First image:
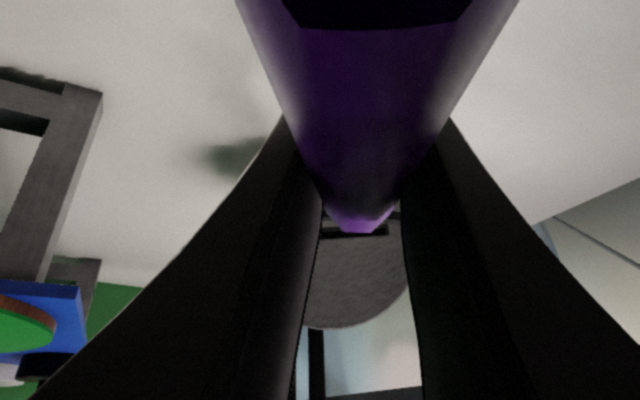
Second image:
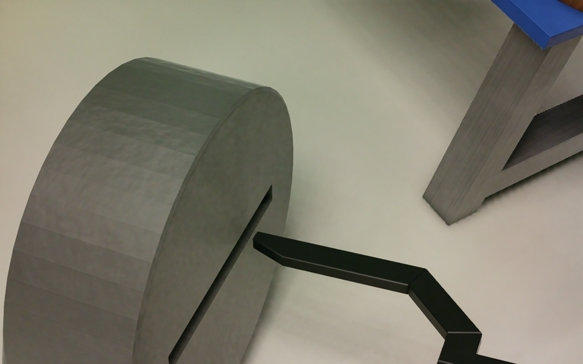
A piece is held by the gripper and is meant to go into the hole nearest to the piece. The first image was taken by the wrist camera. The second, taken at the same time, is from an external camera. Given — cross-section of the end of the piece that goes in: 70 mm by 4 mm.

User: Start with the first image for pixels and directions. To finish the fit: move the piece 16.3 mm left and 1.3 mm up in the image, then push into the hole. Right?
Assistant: Not yet. Swing the piece's tail end 5° up in the image, pivoting on its leading end. Turn it 6° counterclockwise, as seen from its tail end. Then make that move, and guide it straight in.
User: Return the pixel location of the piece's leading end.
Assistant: [355, 233]
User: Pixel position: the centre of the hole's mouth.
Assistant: [328, 233]
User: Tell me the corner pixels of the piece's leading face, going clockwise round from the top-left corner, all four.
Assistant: [298, 228], [414, 232], [414, 239], [298, 234]
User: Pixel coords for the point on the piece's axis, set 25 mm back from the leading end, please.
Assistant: [355, 228]
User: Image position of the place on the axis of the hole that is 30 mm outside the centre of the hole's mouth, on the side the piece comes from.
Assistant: [325, 222]
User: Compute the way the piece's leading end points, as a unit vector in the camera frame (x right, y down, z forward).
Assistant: [0.09, 0.20, 0.98]
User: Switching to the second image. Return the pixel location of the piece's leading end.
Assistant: [210, 309]
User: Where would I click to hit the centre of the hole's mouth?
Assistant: [225, 271]
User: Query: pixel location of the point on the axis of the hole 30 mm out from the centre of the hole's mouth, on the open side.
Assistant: [318, 300]
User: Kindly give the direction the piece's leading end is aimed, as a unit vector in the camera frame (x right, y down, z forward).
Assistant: [-0.93, -0.19, 0.30]
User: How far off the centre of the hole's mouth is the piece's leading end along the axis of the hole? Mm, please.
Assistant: 3.0 mm
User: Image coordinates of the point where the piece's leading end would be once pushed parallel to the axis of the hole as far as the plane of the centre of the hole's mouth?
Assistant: [201, 306]
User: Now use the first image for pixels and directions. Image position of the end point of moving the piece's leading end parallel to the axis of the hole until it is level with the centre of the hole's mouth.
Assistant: [355, 234]
